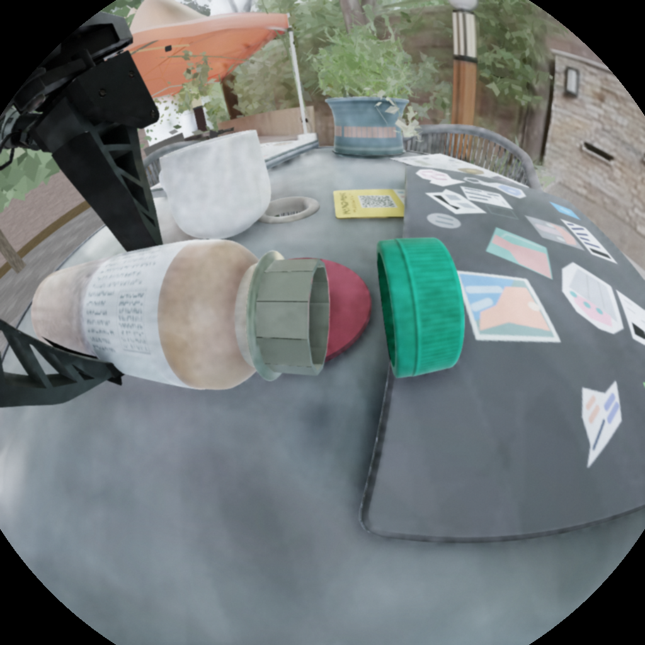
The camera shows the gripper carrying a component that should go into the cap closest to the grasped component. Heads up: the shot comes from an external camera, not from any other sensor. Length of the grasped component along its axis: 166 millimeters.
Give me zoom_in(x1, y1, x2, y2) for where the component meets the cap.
zoom_in(130, 130, 530, 530)
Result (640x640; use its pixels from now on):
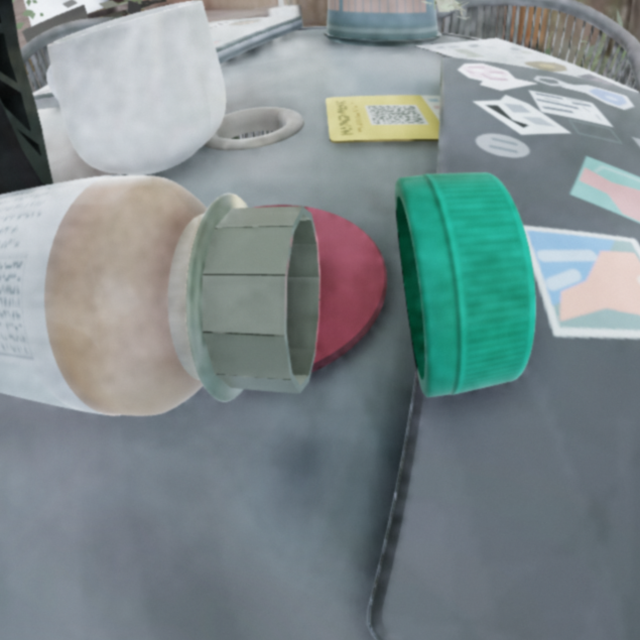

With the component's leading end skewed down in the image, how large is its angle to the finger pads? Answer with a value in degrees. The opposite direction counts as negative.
-1

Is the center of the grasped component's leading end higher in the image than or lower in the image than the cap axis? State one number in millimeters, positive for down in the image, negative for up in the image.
-0.4

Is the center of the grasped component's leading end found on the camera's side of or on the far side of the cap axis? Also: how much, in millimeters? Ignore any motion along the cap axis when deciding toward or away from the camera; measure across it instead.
Can't tell exactly from this view: somewhere between 3.0 mm to the camera's side and 8.0 mm to the far side. A closer look or another angle would help.

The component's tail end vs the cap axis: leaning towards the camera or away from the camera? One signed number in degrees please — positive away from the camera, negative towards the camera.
1

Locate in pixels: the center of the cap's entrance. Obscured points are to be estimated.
(410, 288)

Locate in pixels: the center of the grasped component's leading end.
(306, 299)

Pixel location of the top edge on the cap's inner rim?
(397, 197)

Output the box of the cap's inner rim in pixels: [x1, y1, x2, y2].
[396, 196, 425, 379]

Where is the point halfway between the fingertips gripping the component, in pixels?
(27, 305)

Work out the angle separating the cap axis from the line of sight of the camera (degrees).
86°

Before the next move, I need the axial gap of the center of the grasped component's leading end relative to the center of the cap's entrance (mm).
19.7 mm

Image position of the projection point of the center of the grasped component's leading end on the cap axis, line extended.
(306, 301)

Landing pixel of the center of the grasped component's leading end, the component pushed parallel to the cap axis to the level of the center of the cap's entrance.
(410, 285)

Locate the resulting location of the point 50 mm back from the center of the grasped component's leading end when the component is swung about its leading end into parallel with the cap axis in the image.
(93, 329)
